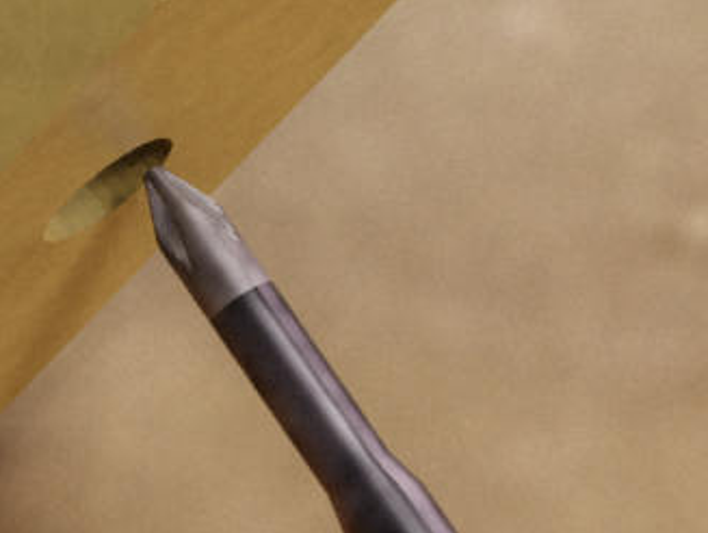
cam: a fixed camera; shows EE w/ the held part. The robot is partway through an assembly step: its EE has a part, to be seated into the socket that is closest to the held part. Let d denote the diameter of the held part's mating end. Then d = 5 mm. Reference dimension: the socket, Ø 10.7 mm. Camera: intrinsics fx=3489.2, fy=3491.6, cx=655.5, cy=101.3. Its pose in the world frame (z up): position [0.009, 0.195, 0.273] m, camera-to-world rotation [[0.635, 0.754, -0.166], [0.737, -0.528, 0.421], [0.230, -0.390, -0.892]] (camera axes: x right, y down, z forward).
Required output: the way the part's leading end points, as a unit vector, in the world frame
[-1.00, 0.08, 0.01]
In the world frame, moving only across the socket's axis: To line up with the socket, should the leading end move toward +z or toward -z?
-z
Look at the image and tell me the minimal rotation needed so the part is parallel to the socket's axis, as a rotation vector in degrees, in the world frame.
[0, 0, 4]
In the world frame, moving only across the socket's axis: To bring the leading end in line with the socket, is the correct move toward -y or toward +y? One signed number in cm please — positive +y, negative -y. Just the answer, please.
-0.3
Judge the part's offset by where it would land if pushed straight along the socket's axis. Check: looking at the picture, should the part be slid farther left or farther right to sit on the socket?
Farther left
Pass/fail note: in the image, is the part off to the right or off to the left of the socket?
Off to the right
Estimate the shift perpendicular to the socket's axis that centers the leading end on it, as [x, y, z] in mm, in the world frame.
[0.0, -2.9, -0.7]
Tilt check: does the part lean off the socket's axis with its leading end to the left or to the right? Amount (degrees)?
4° right
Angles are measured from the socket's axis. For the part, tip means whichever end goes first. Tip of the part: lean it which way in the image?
Left
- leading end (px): [151, 171]
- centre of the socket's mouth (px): [108, 189]
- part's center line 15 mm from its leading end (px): [275, 351]
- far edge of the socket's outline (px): [121, 204]
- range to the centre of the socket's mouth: 23.7 cm
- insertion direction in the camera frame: [-0.64, -0.75, 0.17]
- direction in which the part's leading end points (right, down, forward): [-0.58, -0.79, 0.19]
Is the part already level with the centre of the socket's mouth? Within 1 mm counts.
yes
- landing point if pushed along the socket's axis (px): [144, 162]
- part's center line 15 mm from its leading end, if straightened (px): [289, 342]
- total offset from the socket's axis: 0.3 cm
